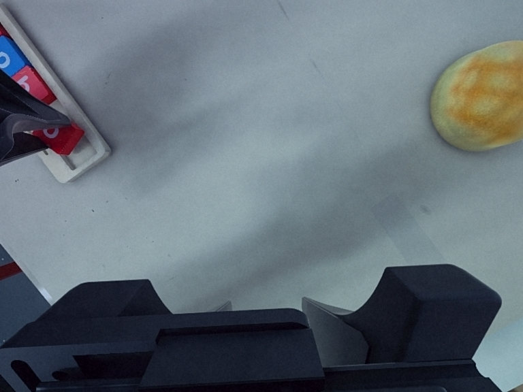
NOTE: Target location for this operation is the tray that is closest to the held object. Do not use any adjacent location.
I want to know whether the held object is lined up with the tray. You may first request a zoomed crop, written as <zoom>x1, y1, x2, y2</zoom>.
<zoom>0, 70, 150, 220</zoom>
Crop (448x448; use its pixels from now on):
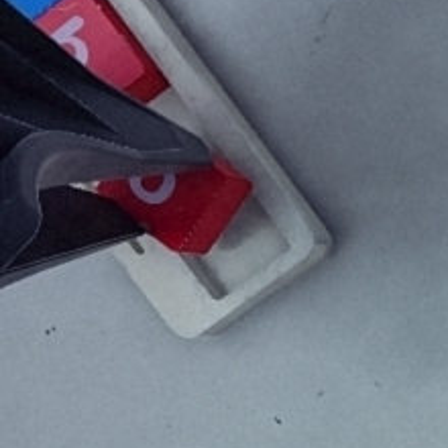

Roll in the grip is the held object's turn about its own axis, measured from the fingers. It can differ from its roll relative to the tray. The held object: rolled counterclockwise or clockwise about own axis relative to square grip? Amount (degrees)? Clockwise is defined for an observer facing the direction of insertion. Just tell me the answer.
counterclockwise, 10°

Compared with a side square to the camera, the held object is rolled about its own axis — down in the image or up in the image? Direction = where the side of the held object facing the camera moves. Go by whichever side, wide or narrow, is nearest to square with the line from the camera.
down

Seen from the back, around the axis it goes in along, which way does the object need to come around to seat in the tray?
Clockwise

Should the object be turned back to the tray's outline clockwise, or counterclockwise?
clockwise
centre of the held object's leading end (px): (190, 191)
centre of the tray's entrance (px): (188, 188)
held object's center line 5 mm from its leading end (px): (174, 187)
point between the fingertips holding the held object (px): (176, 186)
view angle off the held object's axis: 46°
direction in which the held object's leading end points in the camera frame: [0.00, -0.11, 0.99]
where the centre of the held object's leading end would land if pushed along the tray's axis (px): (192, 191)
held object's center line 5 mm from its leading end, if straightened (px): (174, 187)
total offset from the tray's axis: 2 mm
